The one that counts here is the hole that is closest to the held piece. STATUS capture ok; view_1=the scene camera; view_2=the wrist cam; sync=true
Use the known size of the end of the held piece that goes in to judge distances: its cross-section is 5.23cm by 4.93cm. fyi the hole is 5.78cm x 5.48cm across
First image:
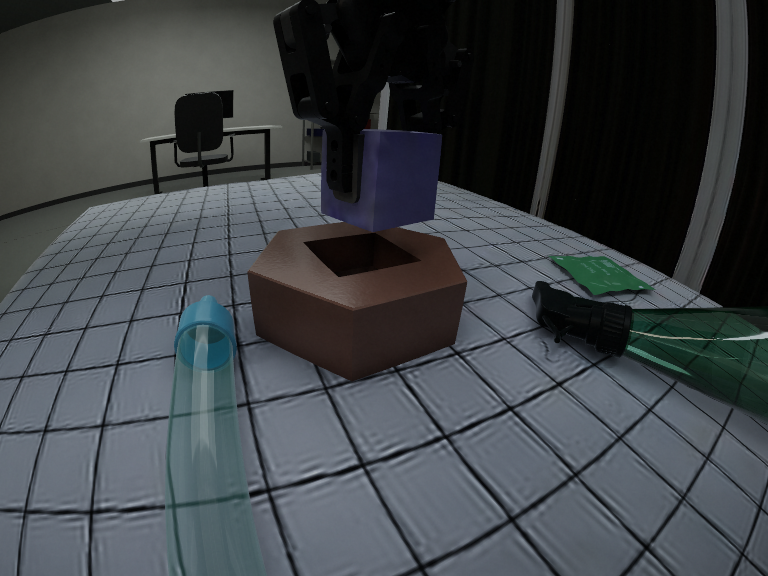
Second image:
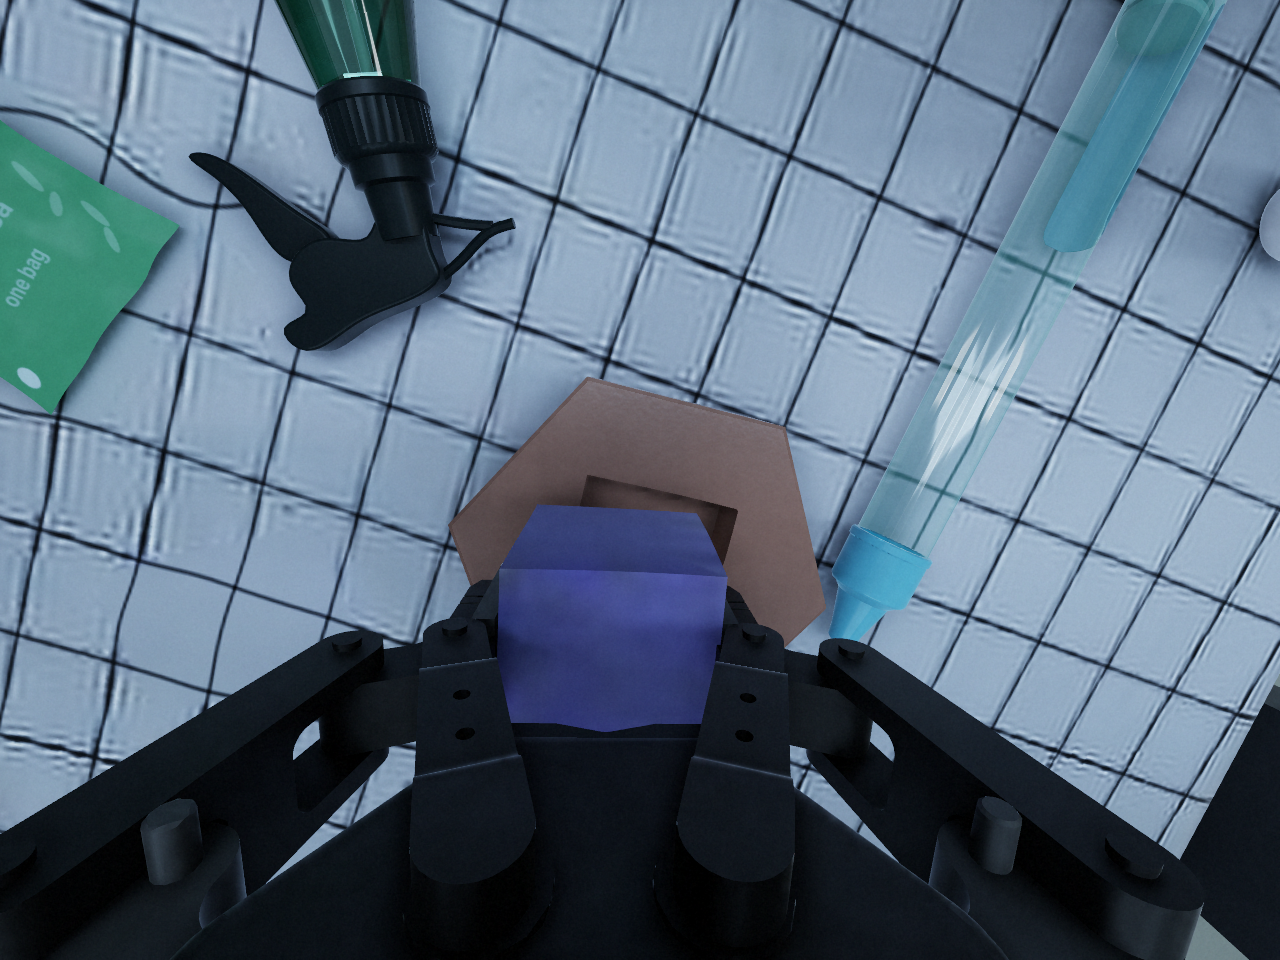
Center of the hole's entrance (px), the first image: (359,250)
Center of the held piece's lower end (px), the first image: (376,215)
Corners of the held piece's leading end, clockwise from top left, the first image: (320,213), (379,203), (434,219), (372,232)
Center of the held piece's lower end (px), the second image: (613,586)
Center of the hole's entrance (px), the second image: (644,568)
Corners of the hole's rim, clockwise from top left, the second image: (587,473), (739,509), (696,656), (551,626)
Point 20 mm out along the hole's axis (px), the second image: (648,590)
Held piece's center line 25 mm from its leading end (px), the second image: (613,625)
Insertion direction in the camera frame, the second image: [-0.06, -0.19, 0.98]
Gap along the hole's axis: 21.4 mm
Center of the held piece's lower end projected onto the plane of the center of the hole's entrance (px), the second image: (612,563)
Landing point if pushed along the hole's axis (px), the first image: (374,247)
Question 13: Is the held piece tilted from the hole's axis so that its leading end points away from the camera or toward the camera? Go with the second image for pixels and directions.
Toward
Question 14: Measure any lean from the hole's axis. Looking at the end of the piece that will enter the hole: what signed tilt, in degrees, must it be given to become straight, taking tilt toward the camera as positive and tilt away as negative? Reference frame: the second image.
-2°
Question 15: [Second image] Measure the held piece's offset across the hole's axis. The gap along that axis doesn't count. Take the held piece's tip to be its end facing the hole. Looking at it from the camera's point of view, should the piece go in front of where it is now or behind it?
behind
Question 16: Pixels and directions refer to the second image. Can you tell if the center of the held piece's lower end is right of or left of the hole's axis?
Left
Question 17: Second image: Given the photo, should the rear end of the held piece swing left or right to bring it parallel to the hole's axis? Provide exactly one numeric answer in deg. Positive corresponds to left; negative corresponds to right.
0
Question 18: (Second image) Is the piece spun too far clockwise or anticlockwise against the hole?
anticlockwise
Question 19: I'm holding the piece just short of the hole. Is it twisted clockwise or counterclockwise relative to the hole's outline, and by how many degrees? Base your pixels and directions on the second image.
Counterclockwise, 10 degrees.
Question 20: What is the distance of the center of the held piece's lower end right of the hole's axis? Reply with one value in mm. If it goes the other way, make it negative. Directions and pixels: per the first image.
9.6
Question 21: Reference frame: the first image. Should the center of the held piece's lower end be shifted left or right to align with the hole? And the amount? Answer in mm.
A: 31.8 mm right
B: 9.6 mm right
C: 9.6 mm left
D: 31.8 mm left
C
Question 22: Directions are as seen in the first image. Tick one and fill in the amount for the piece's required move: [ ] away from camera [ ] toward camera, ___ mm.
Toward camera, 6.3 mm
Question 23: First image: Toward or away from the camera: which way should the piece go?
Toward the camera
